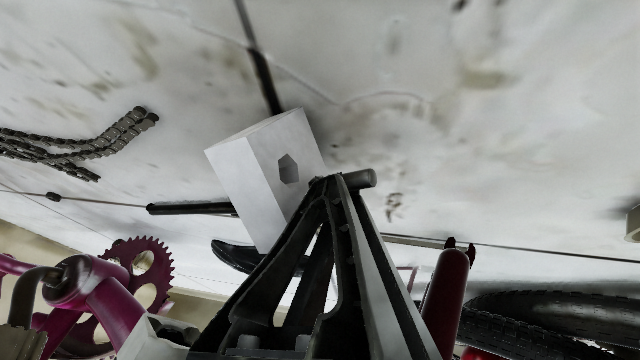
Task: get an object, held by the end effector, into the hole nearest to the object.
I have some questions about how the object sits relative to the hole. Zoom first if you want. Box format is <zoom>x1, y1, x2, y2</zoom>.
<zoom>250, 110, 410, 270</zoom>
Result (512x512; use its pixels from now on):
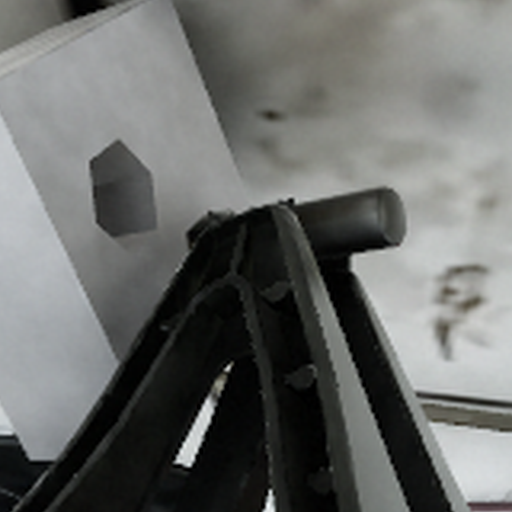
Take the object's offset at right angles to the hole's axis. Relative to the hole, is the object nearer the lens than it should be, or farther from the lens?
Farther
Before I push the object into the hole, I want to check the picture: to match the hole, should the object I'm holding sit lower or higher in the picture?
higher
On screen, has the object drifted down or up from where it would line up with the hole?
Down
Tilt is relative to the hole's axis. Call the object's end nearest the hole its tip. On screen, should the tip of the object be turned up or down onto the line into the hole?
up
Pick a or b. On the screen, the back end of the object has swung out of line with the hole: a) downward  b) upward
b
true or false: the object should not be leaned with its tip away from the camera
true
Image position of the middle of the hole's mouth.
x=125, y=196
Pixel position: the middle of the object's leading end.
x=204, y=251
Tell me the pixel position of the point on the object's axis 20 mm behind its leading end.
x=318, y=229
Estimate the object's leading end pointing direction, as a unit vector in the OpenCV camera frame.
[-0.80, 0.17, 0.57]
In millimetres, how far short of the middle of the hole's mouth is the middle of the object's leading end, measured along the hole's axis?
6.9 mm
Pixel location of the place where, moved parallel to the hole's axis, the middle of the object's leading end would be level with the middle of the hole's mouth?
x=167, y=257
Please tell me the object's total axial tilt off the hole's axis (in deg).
5 deg
